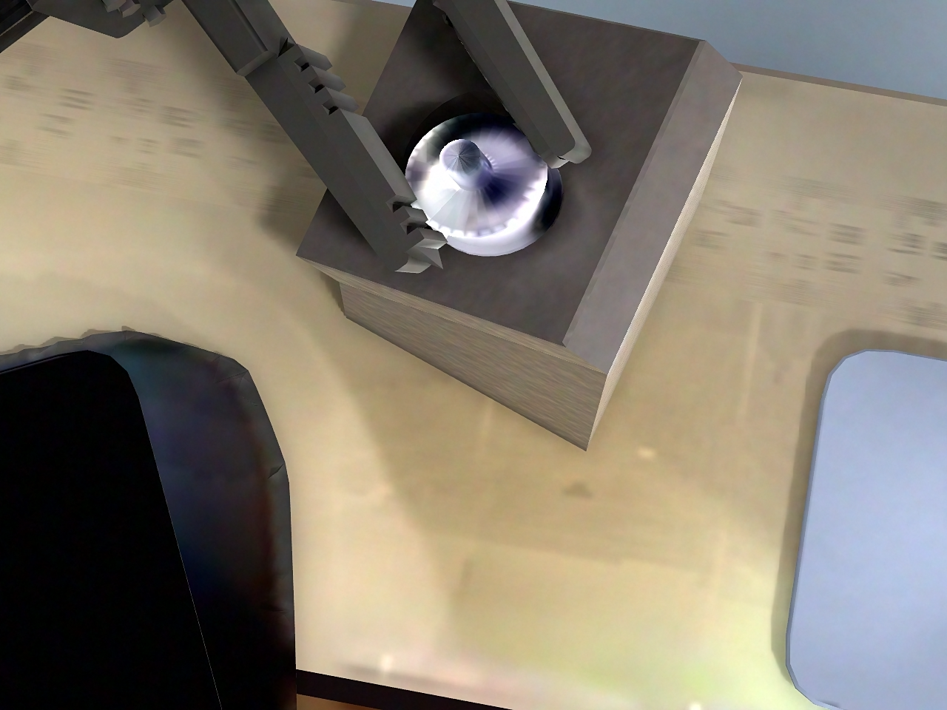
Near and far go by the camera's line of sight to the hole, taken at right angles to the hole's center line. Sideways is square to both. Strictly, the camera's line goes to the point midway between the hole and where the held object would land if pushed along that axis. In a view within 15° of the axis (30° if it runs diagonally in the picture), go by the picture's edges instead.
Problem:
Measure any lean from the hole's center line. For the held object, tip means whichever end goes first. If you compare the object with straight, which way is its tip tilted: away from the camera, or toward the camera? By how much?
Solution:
Away from the camera, 9.5 degrees

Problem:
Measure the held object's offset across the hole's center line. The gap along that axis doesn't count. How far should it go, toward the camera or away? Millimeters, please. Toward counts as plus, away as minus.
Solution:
-11 mm

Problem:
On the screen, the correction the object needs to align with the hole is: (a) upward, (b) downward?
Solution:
(a) upward

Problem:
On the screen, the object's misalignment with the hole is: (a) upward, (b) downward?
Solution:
(b) downward

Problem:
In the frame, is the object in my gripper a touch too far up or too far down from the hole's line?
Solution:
down
